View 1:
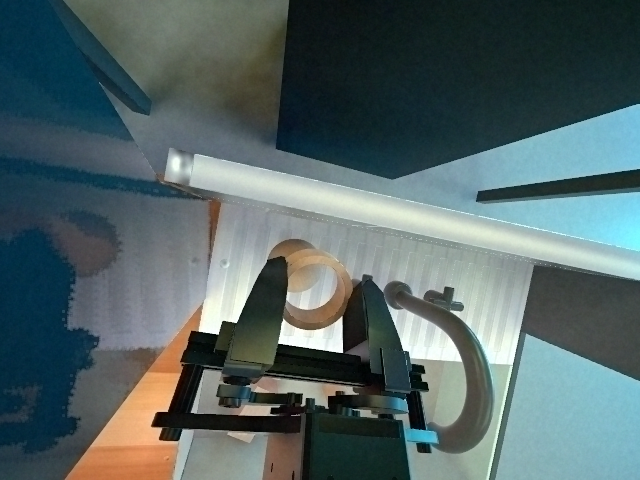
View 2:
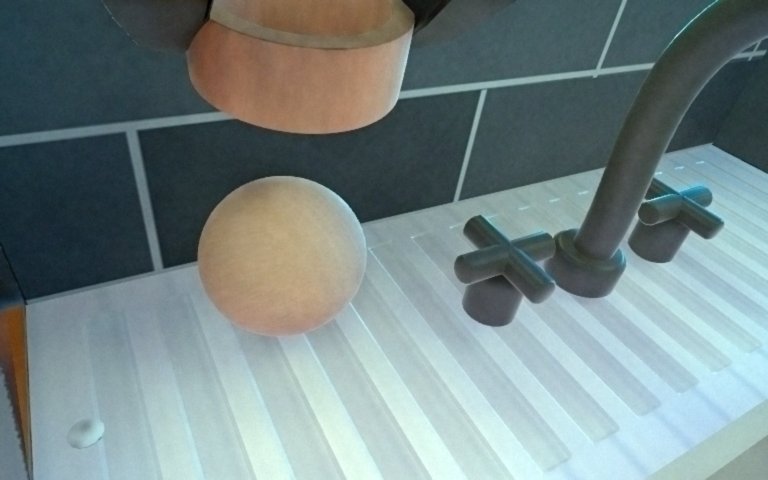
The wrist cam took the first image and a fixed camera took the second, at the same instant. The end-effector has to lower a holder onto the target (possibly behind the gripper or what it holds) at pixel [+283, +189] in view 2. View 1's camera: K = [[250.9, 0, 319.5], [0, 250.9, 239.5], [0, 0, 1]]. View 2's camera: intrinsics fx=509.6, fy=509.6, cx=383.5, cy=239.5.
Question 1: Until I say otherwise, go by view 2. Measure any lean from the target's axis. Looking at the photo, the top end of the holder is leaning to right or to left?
right
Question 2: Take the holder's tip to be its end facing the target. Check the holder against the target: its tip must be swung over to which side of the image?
Right
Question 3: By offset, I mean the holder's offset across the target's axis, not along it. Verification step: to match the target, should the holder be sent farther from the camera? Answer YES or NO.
YES
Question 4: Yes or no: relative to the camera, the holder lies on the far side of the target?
No
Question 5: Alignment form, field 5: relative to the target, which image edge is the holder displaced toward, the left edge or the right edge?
Right edge
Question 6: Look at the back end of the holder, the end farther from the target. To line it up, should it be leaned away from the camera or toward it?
Away
